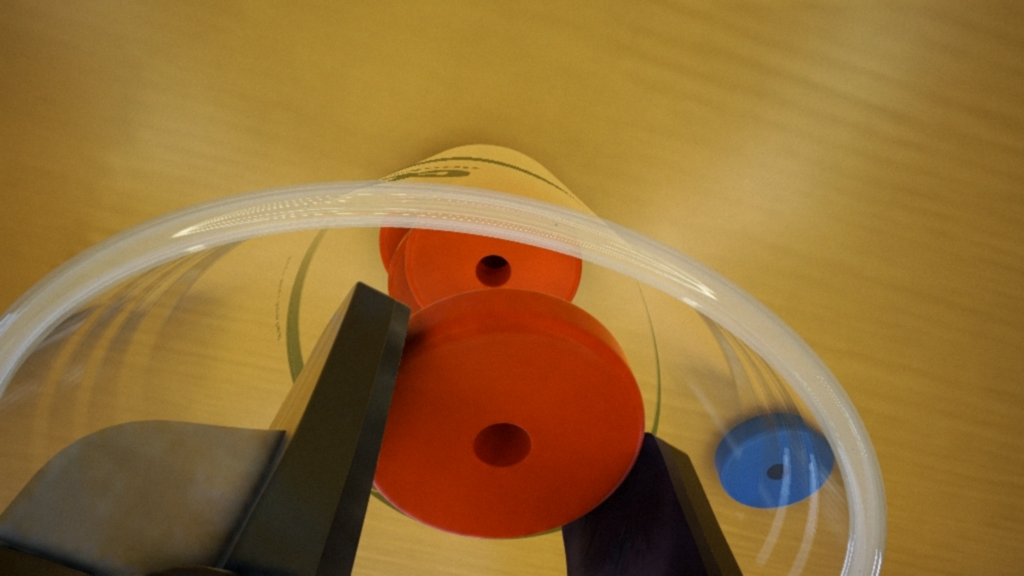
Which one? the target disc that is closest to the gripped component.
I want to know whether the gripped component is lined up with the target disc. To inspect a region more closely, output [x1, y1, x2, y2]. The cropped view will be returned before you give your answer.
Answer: [290, 6, 860, 576]
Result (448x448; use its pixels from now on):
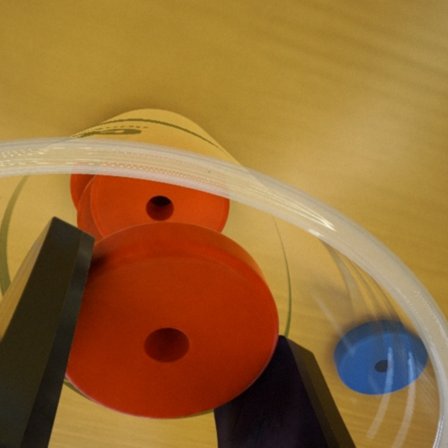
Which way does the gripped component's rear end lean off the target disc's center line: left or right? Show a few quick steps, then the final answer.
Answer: Leading end at [164, 309]
10 mm back along its center line: [167, 349]
If it were straight, that would be at [163, 349]
The difference has a component of 4.0 px right
At about 6.16 px/mm, that's 4.0 / 6.16 = 0.6 mm
Its rear end leans asin(0.6 / 10) = 3° that way, so its leading end points left
Answer: Right
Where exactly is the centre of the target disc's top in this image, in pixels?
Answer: [159, 208]
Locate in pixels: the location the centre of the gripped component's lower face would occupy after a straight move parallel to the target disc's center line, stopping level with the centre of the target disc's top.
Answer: [169, 208]
